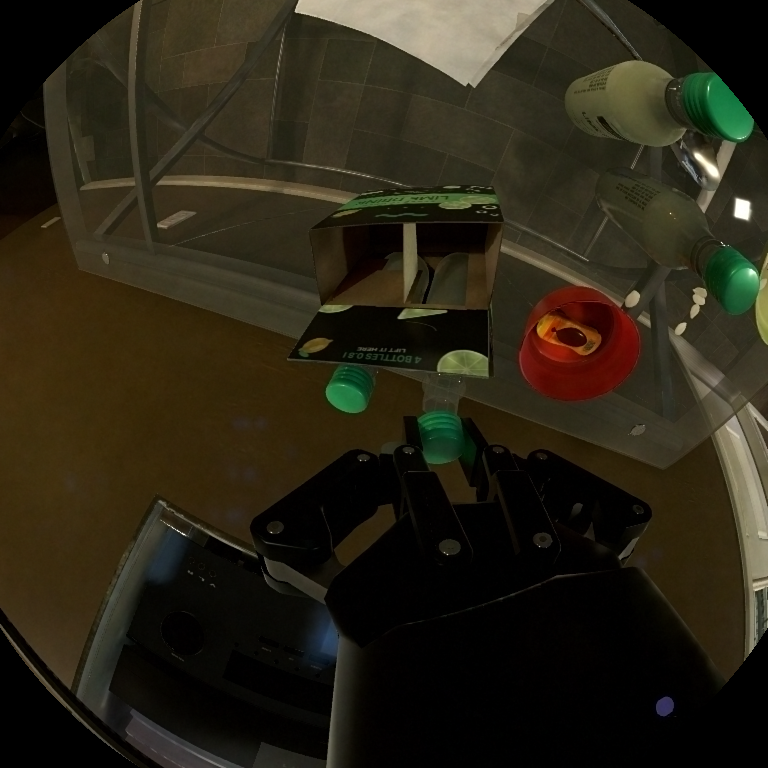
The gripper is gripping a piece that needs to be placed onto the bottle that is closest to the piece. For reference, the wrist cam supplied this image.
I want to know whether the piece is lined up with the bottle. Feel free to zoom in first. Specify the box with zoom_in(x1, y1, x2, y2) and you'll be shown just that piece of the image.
zoom_in(400, 370, 500, 470)
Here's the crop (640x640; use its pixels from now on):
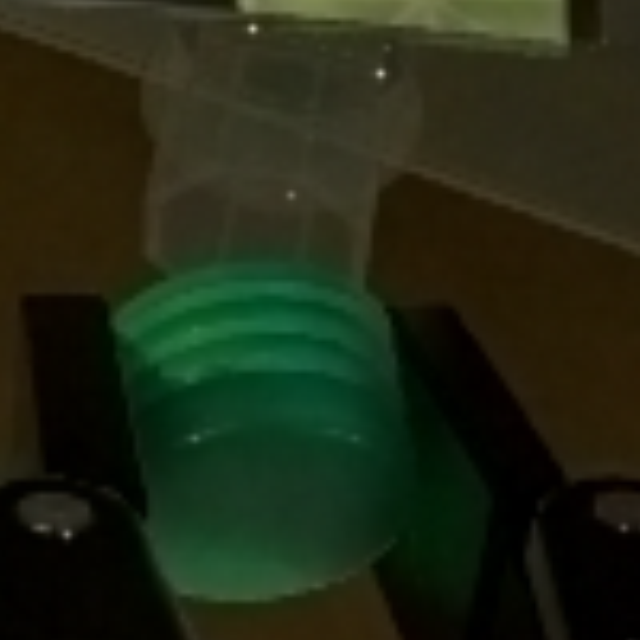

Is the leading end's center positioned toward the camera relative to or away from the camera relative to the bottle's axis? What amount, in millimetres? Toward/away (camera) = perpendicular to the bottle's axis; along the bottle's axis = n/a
away, 4.6 mm

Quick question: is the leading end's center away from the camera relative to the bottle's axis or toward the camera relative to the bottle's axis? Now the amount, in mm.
away, 4.6 mm

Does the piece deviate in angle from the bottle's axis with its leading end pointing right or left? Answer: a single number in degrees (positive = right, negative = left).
-14

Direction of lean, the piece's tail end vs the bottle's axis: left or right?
right

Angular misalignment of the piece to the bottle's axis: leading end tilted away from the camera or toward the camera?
away

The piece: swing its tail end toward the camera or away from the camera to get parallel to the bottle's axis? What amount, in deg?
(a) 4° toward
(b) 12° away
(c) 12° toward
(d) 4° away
d
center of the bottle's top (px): [255, 242]
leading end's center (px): [241, 356]
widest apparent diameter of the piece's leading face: 309 px
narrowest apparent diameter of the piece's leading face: 192 px
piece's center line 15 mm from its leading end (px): [260, 502]
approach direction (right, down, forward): [0.26, -0.71, 0.65]
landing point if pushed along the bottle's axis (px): [256, 276]
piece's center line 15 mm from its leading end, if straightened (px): [211, 505]
